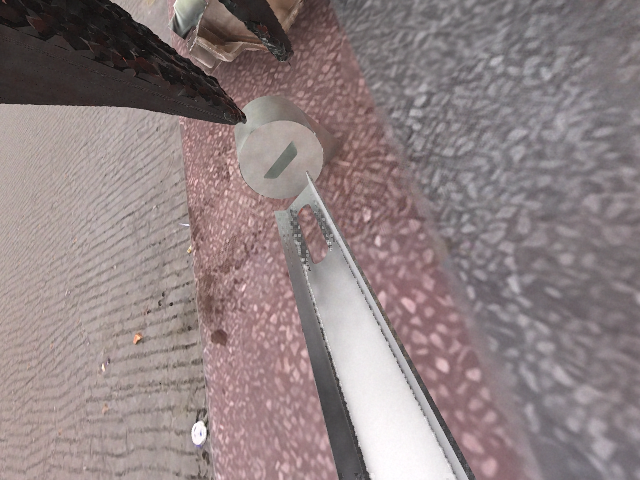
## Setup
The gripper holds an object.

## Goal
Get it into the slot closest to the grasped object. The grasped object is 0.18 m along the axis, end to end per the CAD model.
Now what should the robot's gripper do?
Swing the object's rear end 6° away from the viewer, pivoting on its leading end. Then push it straight in.
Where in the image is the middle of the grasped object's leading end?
(294, 194)
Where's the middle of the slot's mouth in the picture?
(282, 162)
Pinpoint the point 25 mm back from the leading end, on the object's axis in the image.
(307, 226)
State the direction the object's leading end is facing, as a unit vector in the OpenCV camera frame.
[-0.23, -0.54, 0.81]
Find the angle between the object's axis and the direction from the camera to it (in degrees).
27
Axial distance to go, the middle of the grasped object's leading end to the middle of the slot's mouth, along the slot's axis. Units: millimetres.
29 mm
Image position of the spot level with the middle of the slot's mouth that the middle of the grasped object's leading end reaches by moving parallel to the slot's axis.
(282, 161)
